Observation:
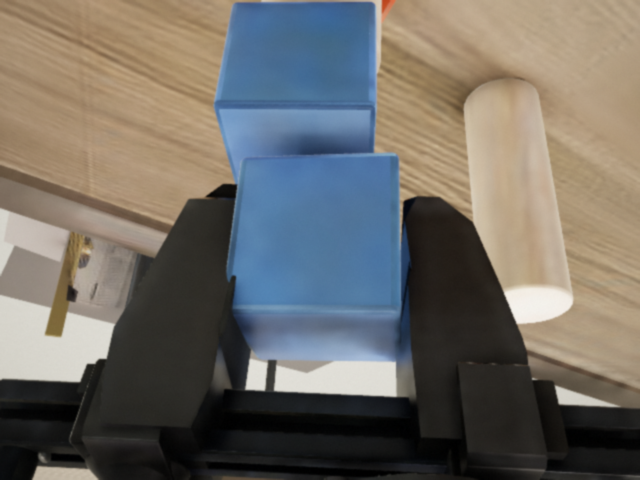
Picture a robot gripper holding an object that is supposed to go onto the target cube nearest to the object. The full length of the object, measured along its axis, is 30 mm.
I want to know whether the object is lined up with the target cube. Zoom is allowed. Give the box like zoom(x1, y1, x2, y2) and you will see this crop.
zoom(150, 10, 540, 400)
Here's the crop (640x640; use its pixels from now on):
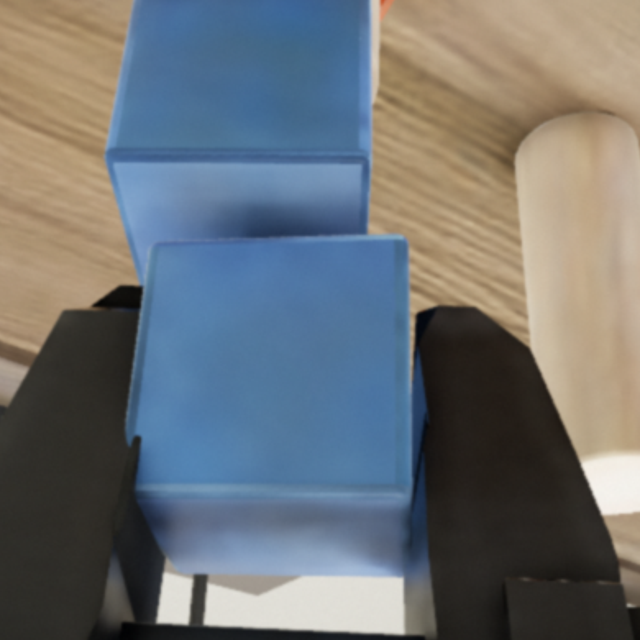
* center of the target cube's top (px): (244, 237)
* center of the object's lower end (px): (289, 302)
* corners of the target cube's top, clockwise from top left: (99, 154), (374, 156), (364, 306), (141, 303)
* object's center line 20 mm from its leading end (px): (282, 453)
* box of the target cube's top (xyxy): [99, 154, 374, 306]
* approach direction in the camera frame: [0.05, -0.86, 0.51]
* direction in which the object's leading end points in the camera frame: [0.05, -0.89, 0.45]
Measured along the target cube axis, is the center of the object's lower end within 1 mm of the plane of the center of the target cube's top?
no
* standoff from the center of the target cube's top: 5 mm
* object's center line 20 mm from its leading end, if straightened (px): (282, 449)
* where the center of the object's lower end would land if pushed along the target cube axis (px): (291, 267)
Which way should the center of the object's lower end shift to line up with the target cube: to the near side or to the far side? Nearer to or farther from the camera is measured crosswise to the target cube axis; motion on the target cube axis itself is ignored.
near side
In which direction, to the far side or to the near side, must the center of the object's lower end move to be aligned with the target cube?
near side
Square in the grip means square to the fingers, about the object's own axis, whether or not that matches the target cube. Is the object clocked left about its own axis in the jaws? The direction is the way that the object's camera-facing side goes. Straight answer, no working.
yes
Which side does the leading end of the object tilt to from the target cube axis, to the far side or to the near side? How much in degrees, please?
4° to the near side
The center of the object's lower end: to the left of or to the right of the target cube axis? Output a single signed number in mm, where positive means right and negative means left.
6
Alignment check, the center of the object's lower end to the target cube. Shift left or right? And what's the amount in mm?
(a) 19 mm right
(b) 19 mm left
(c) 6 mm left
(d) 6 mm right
c
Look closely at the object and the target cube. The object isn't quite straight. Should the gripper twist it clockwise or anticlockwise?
clockwise
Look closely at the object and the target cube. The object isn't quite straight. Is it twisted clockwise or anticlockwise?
anticlockwise
